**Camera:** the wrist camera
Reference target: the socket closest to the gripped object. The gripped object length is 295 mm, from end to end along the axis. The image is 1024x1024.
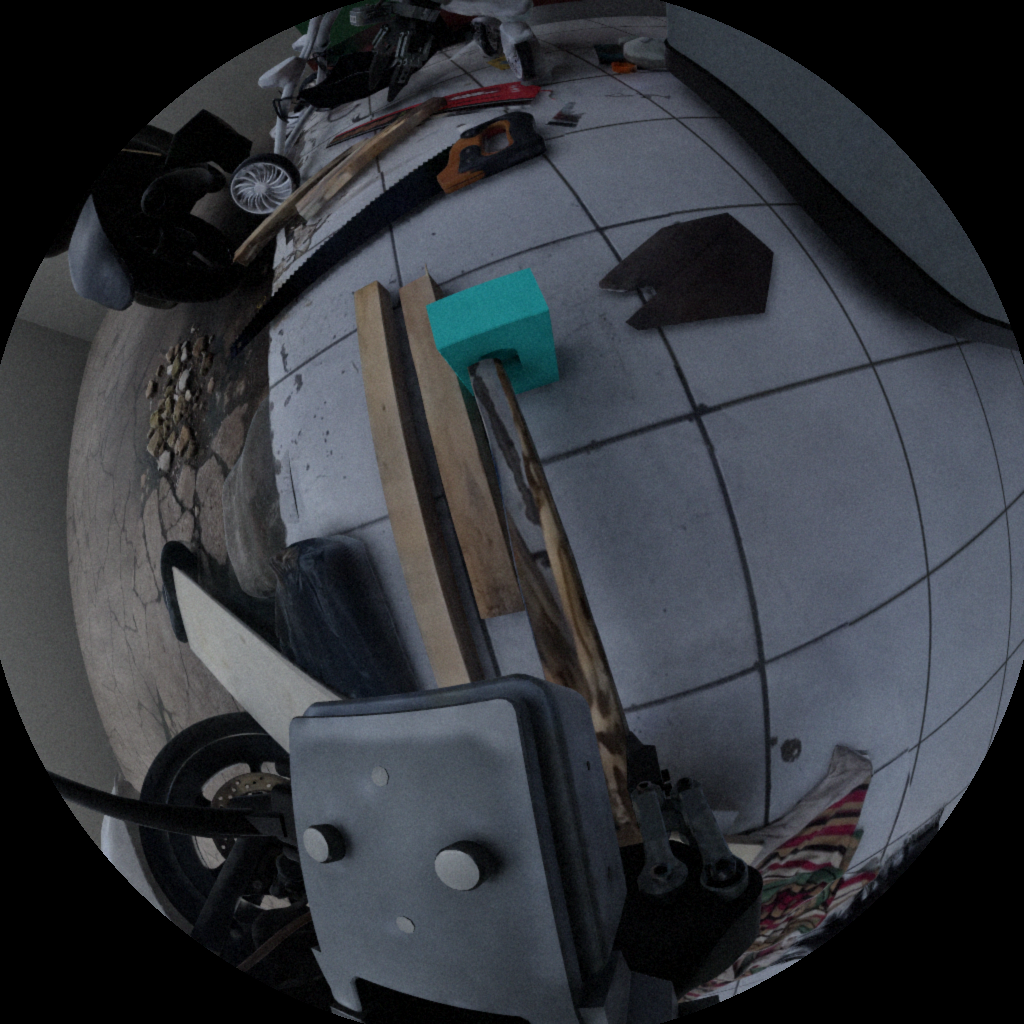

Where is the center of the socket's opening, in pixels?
[501, 364]
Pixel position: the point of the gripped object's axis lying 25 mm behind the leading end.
[499, 405]
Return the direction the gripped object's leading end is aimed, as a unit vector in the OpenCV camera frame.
[-0.27, -0.91, 0.31]
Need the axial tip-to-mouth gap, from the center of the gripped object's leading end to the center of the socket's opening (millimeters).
4.9
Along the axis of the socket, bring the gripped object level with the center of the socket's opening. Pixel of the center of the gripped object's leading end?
[487, 369]
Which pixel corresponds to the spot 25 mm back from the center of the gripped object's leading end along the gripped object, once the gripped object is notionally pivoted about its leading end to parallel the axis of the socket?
[500, 409]
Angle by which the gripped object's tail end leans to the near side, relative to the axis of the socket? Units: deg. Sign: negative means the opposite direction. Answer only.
11
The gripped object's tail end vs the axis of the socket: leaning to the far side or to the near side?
near side
